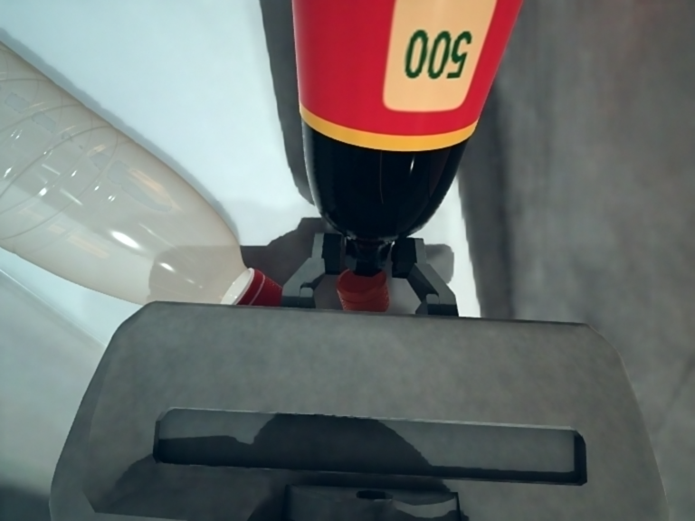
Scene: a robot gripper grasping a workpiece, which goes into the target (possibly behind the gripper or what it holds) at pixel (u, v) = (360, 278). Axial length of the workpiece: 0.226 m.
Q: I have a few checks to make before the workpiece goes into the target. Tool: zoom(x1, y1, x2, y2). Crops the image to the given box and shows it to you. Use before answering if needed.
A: zoom(200, 110, 430, 340)
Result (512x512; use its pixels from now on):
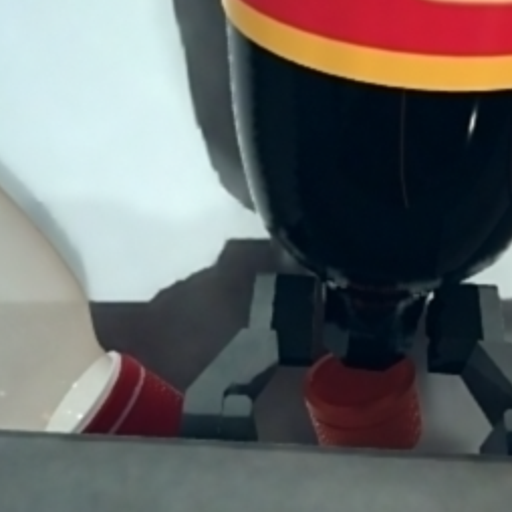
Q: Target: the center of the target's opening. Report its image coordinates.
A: (358,375)
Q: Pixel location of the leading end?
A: (367,336)
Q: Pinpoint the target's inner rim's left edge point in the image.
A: (310,385)
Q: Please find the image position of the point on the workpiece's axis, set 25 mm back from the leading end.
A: (377,266)
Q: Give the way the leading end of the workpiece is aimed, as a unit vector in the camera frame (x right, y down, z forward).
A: [-0.05, 0.67, 0.74]
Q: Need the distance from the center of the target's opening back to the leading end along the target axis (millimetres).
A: 6.2 mm
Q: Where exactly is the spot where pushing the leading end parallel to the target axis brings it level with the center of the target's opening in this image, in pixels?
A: (371,354)
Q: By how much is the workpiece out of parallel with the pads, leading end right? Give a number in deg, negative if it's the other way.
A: 0
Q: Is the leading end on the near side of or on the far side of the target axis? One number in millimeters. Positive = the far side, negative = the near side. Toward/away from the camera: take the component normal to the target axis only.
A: 7.9
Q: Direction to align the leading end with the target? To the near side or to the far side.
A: Near side
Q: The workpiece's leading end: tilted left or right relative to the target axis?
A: Left
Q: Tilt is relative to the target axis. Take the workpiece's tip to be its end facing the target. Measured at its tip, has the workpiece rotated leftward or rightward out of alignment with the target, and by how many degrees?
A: Leftward, 13°
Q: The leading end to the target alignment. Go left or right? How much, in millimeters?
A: Left, 4.7 mm
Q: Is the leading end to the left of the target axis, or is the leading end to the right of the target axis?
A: Right
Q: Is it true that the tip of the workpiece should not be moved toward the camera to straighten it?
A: No
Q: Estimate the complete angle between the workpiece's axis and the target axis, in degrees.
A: 21°
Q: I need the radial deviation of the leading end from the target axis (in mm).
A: 9.2 mm
